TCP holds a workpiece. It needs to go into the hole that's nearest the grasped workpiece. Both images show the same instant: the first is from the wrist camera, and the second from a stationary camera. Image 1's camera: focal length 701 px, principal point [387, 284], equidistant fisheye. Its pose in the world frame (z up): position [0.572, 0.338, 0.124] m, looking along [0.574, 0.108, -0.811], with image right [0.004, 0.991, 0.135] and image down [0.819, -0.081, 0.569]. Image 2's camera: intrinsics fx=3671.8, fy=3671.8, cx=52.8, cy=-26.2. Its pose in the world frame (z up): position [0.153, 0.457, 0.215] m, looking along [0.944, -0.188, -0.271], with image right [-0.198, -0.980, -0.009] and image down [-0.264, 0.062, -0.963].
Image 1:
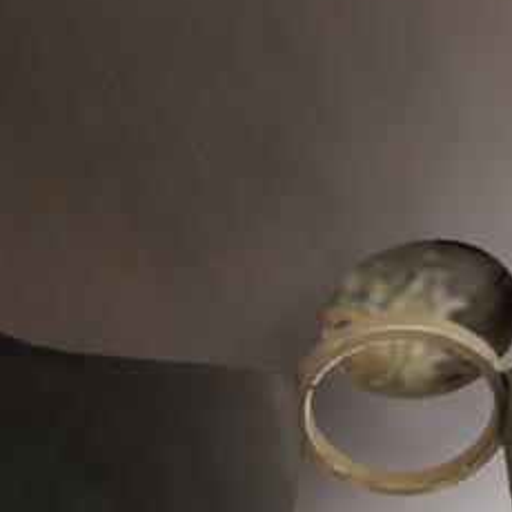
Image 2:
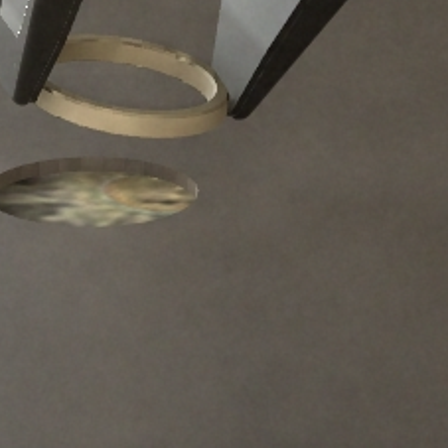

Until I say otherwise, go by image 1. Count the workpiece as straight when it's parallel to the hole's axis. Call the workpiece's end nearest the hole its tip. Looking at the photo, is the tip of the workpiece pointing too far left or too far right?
It's pointing too far right.

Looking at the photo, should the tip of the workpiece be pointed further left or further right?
It should be pointed further left.

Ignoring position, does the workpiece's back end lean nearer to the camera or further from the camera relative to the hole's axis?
nearer

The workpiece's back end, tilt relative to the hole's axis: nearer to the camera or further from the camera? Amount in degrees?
7 degrees nearer

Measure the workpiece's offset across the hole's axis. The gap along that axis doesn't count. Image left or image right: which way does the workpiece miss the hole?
Image left

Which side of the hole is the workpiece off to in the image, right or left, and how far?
Left, 6 mm

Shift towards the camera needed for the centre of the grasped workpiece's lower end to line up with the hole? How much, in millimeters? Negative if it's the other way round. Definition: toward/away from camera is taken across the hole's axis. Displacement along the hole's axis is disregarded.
2

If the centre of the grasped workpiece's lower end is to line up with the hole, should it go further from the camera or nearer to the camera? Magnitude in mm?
2 mm nearer
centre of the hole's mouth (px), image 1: [424, 326]
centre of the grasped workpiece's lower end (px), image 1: [401, 405]
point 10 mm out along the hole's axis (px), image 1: [436, 370]
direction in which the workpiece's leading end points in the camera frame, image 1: [0.01, -0.49, 0.87]
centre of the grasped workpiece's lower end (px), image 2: [122, 95]
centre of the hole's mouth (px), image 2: [91, 190]
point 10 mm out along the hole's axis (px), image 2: [90, 124]
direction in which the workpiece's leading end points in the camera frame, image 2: [-0.15, 0.93, 0.33]
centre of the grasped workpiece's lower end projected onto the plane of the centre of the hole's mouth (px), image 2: [122, 180]
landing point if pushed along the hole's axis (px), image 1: [389, 346]

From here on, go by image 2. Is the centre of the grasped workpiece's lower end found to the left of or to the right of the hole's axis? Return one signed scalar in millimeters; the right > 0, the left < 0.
4
